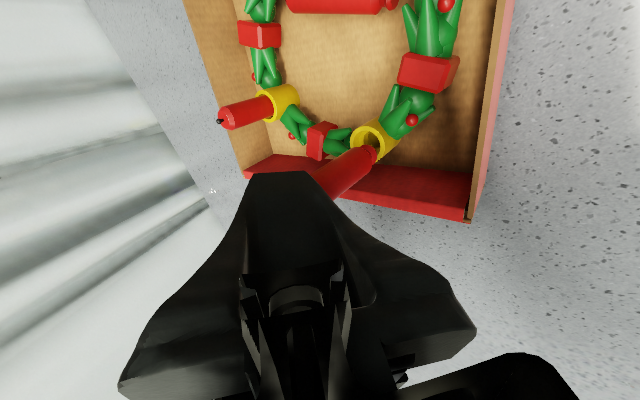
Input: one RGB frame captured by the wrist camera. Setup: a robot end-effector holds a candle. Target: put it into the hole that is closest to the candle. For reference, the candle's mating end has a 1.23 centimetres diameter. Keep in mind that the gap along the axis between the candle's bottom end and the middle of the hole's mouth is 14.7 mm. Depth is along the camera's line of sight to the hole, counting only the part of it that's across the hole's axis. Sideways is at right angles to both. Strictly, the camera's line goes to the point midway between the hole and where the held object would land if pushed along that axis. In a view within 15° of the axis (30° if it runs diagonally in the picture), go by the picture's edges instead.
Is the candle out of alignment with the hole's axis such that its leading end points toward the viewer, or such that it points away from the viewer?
Toward
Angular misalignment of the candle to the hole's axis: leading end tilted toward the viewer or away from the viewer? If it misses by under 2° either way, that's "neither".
Toward
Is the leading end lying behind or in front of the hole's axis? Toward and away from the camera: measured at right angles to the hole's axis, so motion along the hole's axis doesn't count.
In front
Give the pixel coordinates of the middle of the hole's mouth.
[366, 145]
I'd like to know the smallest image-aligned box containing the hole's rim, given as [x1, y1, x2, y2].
[353, 130, 380, 159]
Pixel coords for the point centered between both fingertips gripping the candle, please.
[280, 199]
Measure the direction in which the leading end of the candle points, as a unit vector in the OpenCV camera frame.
[0.63, -0.48, 0.61]
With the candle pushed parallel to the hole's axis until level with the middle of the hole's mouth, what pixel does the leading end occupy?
[380, 145]
